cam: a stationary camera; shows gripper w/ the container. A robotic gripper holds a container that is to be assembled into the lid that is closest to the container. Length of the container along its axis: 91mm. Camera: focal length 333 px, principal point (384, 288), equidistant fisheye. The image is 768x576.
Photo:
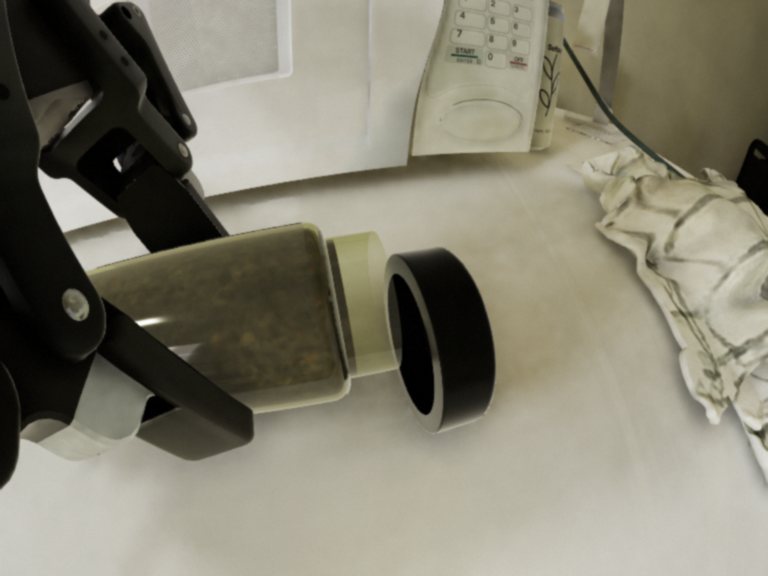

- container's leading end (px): (382, 300)
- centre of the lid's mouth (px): (407, 345)
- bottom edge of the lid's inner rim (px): (421, 413)
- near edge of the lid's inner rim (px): (429, 347)
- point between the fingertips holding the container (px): (230, 355)
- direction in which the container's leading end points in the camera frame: [0.97, -0.17, 0.17]
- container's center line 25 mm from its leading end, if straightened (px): (282, 318)
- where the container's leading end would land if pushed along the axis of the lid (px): (395, 297)

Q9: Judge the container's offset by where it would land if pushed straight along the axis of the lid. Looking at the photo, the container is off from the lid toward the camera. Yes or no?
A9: No

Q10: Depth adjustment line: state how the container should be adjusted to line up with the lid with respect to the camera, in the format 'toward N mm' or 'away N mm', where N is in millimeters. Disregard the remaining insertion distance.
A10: toward 2 mm

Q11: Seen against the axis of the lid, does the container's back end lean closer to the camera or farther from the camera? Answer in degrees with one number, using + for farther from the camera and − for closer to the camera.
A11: 1

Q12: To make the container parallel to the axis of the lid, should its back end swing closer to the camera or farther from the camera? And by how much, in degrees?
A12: 1 degree closer

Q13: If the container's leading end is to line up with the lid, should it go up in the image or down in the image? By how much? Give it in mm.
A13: 12 mm down
